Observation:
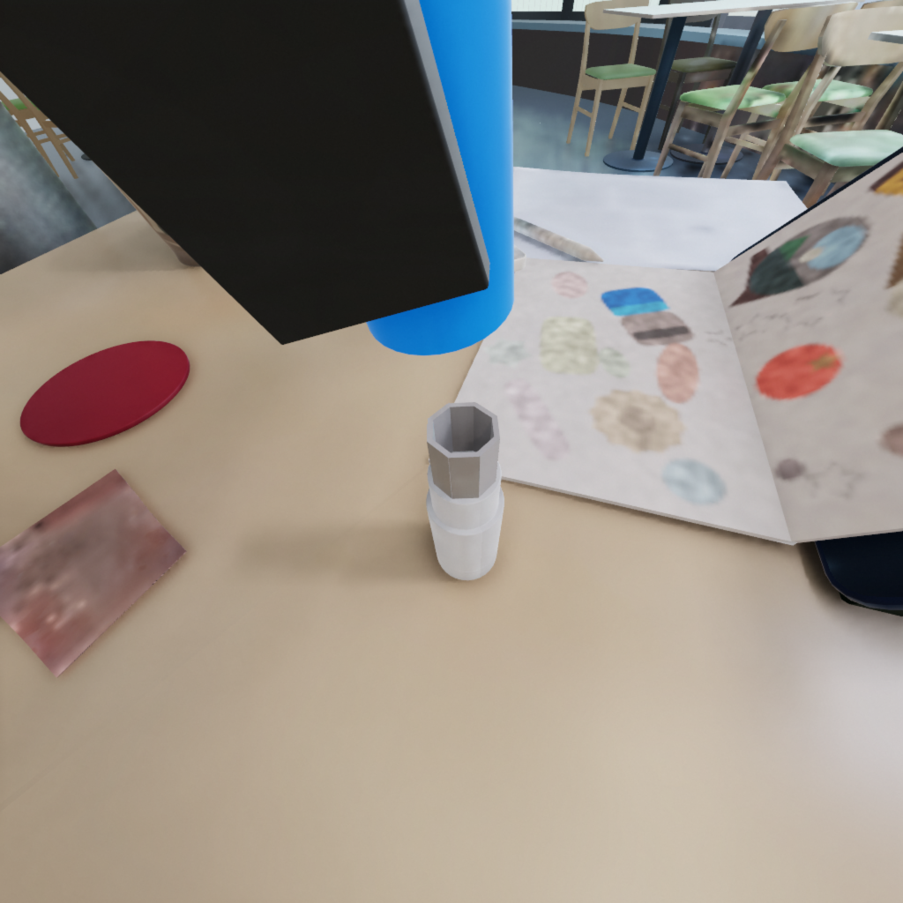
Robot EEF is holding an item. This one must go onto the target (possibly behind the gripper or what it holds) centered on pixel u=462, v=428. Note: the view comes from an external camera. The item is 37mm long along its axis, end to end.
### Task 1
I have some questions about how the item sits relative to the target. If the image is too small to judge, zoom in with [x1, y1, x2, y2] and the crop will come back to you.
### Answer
[260, 200, 630, 570]
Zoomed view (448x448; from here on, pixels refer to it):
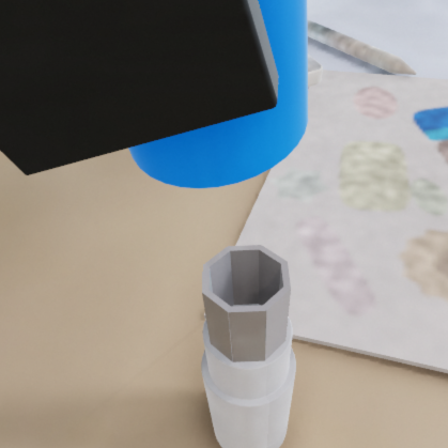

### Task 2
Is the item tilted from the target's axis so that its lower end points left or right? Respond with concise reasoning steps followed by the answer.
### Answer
Lower end at [217, 126]
10 mm back along its center line: [200, 49]
If it were straight, that would be at [210, 45]
The difference has a component of 10.0 px left
At about 8.73 px/mm, that's 10.0 / 8.73 = 1.1 mm
Its top leans asin(1.1 / 10) = 6° that way, so its lower end points right
So: Right

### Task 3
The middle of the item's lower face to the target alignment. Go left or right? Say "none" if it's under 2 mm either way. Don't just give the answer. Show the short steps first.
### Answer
Lower end at [217, 126], target at [245, 276]
Gap along the axis ≈ 34.9 mm
Pushed straight on, it lands at [230, 290]
Its miss has a component of 16.2 px left
Scale that way ≈ 4.98 px/mm
Offset = 16.2 / 4.98 = 3.3 mm
So: Right

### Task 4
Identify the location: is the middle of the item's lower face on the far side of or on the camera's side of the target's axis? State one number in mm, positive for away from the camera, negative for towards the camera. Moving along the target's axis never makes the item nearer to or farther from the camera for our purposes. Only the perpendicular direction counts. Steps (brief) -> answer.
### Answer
Lower end at [217, 126], target at [245, 276]
Gap along the axis ≈ 34.9 mm
Pushed straight on, it lands at [230, 290]
Its miss has a component of 12.8 px towards the camera
Scale that way ≈ 3.83 px/mm
Offset = 12.8 / 3.83 = 3.3 mm
So: -3.3

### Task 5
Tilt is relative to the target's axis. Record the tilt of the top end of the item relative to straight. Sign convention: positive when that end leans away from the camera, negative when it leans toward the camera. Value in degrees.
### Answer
-4°

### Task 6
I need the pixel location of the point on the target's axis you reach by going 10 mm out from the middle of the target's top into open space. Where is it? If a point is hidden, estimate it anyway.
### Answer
[244, 241]

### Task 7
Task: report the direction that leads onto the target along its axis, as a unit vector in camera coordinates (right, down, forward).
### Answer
[0.05, 0.60, 0.80]

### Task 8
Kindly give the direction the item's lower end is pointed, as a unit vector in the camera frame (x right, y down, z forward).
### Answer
[0.16, 0.53, 0.83]
